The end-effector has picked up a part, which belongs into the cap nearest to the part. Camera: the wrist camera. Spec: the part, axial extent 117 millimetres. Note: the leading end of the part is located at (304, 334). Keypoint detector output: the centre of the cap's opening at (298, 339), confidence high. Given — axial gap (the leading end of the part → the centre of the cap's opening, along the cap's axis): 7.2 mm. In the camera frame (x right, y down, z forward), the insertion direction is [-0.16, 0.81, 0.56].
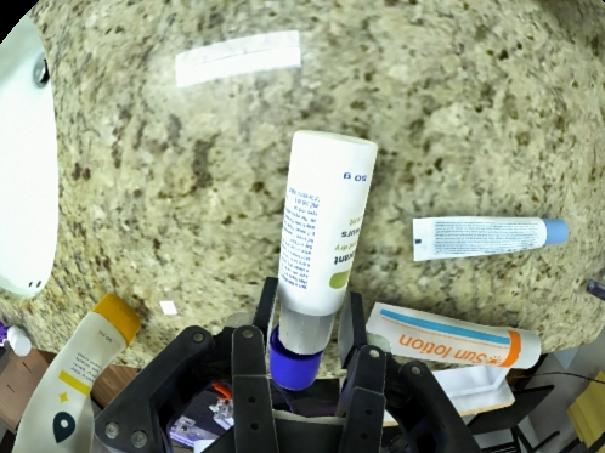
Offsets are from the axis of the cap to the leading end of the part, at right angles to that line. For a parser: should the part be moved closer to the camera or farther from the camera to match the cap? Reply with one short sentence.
It should be moved farther from the camera.

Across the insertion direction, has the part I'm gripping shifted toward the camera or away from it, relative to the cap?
It has shifted toward the camera.
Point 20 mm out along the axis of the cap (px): (301, 316)

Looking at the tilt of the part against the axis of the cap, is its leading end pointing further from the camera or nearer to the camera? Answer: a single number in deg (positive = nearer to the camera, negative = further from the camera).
-1

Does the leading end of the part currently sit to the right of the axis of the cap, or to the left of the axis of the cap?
Right

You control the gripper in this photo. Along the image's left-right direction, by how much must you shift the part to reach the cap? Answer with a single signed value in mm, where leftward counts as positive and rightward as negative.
+3.2 mm
